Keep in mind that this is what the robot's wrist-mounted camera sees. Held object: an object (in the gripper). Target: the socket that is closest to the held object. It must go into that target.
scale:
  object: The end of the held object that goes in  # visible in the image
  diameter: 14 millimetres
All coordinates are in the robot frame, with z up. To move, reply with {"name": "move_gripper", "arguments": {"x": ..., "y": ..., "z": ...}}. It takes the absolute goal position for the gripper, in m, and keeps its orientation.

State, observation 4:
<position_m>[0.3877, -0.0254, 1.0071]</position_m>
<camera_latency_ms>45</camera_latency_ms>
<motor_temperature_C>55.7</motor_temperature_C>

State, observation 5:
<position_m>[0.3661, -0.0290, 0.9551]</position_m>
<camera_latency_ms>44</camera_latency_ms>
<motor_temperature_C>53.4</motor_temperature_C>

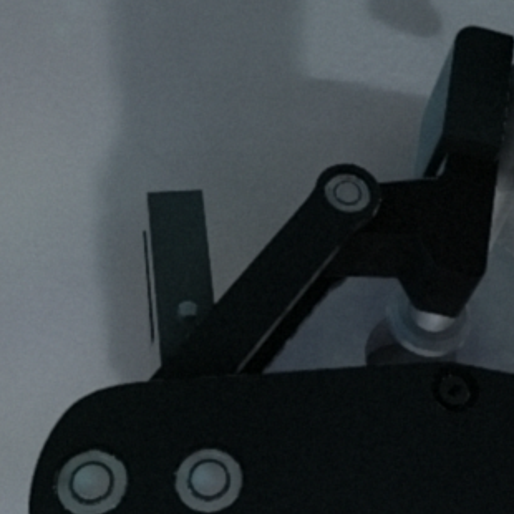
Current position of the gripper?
[0.3661, -0.0290, 0.9551]
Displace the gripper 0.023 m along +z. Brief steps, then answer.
Now at [0.3661, -0.0290, 0.9551]
Move by [0.0000, 0.0000, 0.0230]
x: 0.3661 + 0.0000 = 0.3661
y: -0.0290 + 0.0000 = -0.0290
z: 0.9551 + 0.0230 = 0.9781
Answer: {"name": "move_gripper", "arguments": {"x": 0.3661, "y": -0.0290, "z": 0.9781}}
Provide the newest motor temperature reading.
53.4 C
